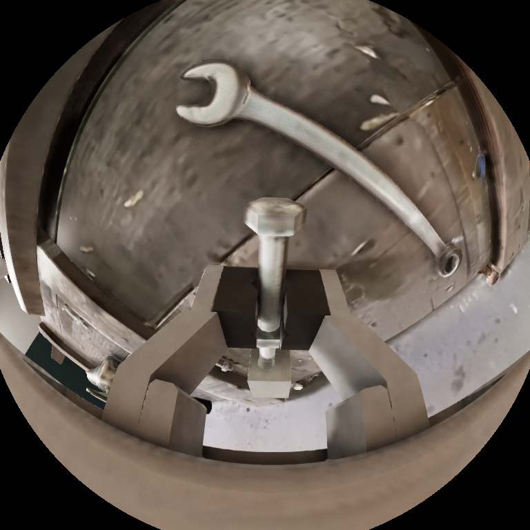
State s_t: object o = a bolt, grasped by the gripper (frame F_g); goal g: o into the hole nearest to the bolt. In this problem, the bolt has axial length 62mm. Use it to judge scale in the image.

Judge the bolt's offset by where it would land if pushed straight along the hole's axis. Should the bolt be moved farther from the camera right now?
No
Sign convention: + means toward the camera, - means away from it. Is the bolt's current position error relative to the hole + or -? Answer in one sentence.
The error is -.
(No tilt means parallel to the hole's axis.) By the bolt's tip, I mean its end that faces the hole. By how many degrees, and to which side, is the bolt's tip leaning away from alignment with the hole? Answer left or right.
4 degrees, left
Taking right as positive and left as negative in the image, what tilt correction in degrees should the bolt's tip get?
4°
